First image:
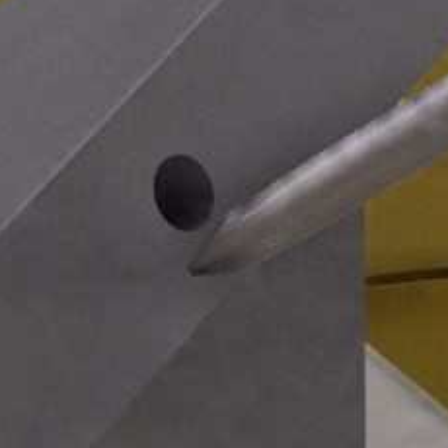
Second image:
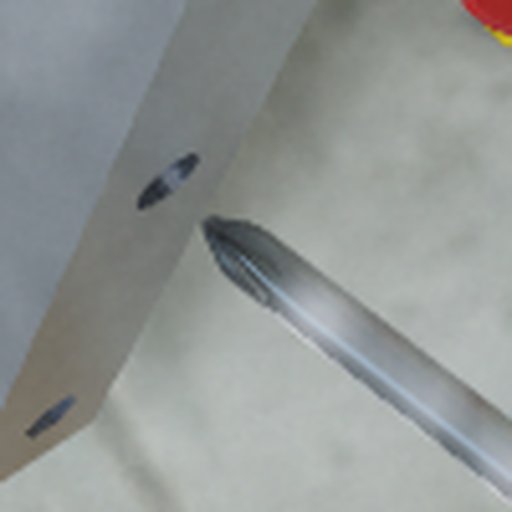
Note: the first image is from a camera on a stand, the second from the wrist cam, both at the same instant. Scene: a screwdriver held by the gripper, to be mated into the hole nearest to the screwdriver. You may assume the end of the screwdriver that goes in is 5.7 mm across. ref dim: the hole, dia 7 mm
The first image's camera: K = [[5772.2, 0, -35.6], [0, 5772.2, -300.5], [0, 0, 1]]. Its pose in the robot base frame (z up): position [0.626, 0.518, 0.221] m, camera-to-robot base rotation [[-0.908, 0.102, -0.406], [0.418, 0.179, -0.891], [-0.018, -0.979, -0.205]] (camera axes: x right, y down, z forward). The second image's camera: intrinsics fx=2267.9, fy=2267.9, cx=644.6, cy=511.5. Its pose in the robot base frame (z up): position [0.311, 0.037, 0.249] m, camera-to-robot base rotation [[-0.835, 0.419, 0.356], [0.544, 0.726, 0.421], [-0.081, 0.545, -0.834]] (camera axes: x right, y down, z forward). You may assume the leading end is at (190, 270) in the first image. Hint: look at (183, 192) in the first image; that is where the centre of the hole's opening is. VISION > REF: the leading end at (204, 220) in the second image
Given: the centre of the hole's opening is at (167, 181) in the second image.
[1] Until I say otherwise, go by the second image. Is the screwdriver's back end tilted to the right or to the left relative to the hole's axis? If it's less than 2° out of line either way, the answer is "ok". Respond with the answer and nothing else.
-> right

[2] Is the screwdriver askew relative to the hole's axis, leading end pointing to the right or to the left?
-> left

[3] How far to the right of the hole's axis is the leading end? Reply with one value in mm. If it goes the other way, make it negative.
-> 0

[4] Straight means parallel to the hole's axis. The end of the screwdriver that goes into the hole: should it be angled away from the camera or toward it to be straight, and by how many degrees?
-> Toward the camera, 22.2°

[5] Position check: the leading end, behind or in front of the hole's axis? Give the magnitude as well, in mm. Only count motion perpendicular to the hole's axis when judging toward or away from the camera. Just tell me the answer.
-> behind, 8 mm
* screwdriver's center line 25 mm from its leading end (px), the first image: (405, 139)
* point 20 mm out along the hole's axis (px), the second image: (322, 351)
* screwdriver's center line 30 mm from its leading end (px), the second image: (435, 402)
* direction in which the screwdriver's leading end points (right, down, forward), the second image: [-0.73, -0.56, 0.39]
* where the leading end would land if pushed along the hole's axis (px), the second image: (184, 198)
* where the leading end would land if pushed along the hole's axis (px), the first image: (171, 275)
